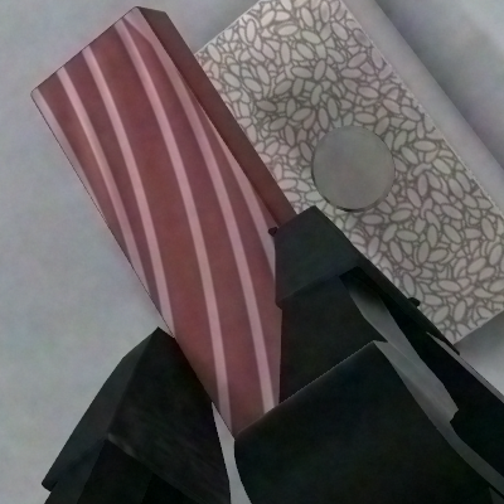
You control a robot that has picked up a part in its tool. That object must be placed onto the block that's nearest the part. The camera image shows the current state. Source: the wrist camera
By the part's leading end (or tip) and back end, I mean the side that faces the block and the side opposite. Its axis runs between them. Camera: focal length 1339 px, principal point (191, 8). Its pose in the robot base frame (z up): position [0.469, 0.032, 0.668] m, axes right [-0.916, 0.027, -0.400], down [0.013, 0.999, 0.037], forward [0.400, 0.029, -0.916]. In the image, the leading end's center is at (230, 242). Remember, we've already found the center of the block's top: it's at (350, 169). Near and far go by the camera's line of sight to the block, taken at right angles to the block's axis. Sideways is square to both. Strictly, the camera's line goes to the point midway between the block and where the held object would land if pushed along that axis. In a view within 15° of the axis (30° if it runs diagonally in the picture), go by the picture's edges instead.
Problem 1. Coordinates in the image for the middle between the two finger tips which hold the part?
(243, 283)
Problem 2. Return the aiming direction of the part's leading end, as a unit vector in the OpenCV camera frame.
[0.45, 0.10, 0.89]
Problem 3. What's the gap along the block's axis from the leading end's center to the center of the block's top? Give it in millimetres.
39.1 mm
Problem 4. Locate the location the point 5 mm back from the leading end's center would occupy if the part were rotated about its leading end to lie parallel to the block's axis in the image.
(218, 248)
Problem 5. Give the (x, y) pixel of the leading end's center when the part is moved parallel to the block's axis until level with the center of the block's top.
(309, 200)
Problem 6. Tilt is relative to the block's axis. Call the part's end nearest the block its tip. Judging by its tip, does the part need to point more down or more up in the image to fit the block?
up
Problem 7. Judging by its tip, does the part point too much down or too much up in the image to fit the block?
down
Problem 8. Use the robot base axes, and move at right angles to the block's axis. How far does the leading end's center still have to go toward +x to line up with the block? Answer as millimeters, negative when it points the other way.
-8.0
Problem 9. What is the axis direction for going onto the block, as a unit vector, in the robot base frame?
[0.00, 0.00, -1.00]
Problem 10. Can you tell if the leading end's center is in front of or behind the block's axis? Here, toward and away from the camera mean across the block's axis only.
behind
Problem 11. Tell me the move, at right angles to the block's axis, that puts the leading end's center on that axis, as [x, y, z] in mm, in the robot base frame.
[-8.0, -6.0, 0.0]
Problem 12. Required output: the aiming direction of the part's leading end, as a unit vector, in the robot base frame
[-0.06, 0.14, -0.99]
